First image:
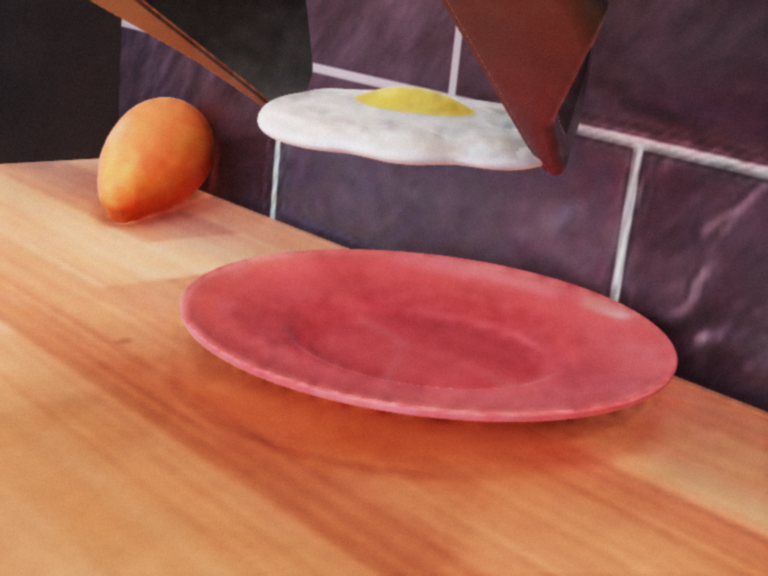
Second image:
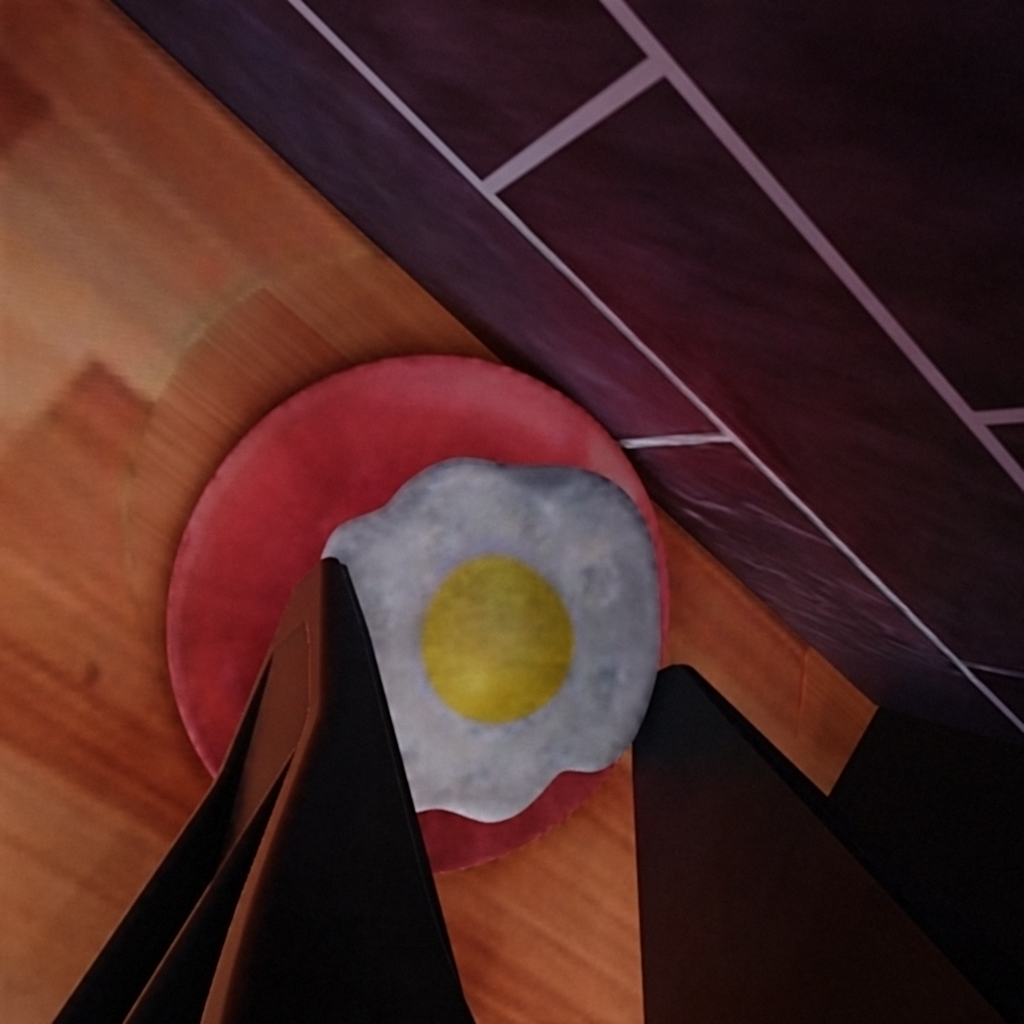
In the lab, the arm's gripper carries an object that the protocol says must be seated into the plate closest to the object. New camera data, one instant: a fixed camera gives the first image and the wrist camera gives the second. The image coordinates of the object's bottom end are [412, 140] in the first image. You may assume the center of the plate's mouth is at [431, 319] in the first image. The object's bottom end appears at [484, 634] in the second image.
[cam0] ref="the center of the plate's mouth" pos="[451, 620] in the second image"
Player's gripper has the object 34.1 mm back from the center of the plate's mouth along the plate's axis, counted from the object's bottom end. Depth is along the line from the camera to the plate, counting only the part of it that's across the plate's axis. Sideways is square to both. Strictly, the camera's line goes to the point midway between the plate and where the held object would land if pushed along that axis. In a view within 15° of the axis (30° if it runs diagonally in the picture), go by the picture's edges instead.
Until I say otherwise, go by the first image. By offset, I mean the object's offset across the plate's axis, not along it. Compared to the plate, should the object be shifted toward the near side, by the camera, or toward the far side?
Toward the near side, 3.8 mm.

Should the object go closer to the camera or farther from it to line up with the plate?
Closer

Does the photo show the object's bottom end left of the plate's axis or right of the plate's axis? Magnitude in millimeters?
7.5 mm left

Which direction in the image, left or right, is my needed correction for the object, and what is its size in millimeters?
Right, 7.5 mm

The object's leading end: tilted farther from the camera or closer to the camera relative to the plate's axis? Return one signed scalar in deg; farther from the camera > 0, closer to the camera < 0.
1

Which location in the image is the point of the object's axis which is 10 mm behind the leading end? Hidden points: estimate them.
[418, 88]

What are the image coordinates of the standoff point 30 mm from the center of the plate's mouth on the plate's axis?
[449, 169]

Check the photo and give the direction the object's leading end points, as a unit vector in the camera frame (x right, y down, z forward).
[-0.09, 0.95, 0.31]

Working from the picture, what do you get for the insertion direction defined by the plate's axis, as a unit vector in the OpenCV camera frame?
[-0.10, 0.95, 0.29]

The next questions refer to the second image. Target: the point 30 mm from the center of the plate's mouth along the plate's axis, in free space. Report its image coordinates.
[520, 645]

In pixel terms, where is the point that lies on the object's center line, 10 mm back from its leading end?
[512, 646]

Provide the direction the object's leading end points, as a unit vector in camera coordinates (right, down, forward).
[-0.41, -0.05, 0.91]

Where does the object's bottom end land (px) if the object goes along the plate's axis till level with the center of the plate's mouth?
[410, 606]

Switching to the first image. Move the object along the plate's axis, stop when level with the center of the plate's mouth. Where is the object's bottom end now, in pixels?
[395, 309]

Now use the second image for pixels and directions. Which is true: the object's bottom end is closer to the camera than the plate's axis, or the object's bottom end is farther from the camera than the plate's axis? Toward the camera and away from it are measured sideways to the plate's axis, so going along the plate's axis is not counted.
Closer

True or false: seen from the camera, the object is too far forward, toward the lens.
True
